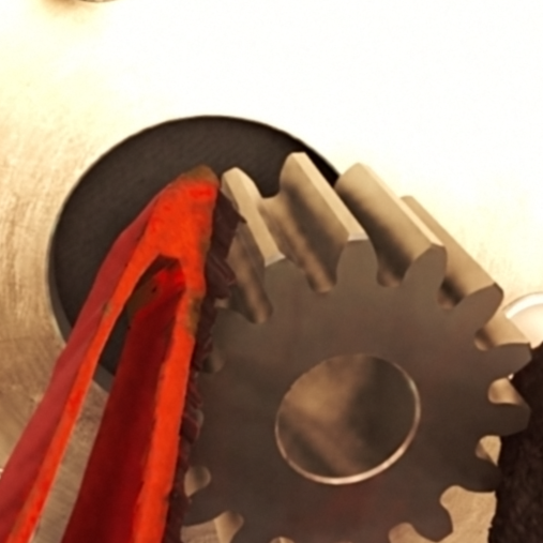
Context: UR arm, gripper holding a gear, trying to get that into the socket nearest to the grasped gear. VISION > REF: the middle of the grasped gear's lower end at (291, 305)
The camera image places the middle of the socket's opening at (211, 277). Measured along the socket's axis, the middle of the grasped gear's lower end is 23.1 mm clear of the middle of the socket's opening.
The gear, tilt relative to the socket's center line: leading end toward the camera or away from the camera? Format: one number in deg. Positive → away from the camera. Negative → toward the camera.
-8.7
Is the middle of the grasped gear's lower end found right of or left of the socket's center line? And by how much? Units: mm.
right, 10.3 mm
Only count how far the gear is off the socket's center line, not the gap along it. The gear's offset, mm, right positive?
10.3 mm
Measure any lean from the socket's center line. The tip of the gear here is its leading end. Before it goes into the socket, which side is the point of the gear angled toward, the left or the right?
It's angled toward the left.
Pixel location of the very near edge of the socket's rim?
(176, 119)
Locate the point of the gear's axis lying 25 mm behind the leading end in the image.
(347, 417)
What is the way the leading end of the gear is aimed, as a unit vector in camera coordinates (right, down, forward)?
[-0.17, -0.30, 0.94]
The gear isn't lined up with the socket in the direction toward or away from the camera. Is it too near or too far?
Too near
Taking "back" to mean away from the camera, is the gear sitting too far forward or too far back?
too far forward
